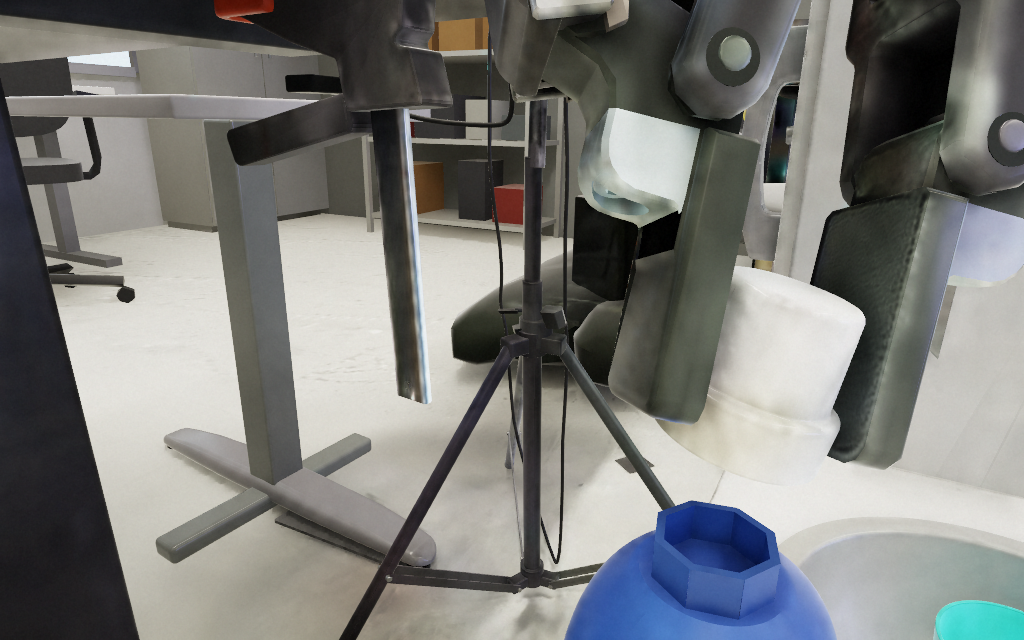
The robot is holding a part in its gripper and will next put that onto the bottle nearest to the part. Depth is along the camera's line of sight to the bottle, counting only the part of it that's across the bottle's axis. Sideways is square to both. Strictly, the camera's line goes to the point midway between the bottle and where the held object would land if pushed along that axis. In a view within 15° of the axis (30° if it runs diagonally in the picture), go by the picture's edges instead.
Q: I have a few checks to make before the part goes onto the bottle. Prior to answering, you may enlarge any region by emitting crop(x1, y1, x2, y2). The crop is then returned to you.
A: crop(460, 160, 940, 640)
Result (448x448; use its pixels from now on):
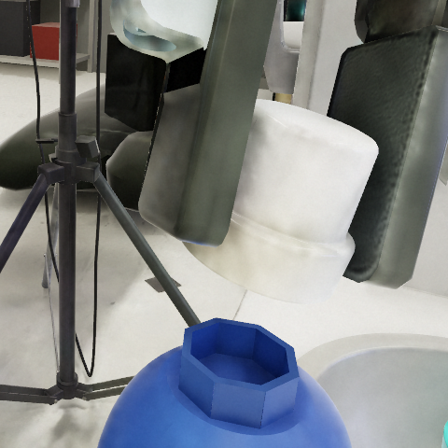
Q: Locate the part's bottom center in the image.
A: (251, 257)
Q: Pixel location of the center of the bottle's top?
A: (238, 350)
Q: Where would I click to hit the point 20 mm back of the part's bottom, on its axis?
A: (301, 142)
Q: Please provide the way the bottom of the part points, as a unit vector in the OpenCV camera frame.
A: [-0.26, 0.91, 0.32]
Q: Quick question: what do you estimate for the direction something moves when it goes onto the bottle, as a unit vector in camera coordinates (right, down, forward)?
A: [-0.01, 0.95, 0.31]
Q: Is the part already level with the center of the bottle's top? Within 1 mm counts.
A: no
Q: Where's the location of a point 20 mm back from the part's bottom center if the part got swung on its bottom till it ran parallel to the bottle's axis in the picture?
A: (268, 137)
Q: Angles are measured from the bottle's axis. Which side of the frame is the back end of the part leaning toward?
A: Right
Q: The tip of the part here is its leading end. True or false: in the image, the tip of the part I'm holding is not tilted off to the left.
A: False
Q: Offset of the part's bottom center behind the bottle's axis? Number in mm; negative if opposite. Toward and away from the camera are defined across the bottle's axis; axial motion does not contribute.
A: 0
